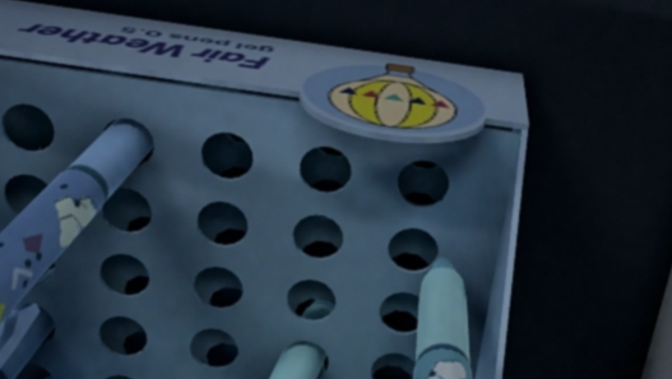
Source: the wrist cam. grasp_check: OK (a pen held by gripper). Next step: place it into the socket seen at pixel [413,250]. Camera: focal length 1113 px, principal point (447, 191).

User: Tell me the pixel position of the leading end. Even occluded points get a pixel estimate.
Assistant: (442, 261)
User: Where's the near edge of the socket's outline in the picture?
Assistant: (413, 227)
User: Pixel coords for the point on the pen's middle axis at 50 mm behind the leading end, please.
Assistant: (443, 368)
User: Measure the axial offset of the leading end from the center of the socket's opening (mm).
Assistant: 1.7 mm
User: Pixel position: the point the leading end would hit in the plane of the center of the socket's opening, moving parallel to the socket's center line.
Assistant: (442, 257)
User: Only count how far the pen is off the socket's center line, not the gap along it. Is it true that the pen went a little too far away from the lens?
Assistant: Yes
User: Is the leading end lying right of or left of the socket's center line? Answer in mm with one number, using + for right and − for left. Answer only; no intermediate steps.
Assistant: 6.9
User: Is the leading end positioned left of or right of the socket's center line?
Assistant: right
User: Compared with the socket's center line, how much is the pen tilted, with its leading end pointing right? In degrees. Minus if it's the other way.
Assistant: 0
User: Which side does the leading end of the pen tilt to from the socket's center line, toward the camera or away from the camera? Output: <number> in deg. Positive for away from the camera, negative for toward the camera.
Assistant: 5
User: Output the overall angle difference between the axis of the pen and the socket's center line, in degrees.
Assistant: 5°
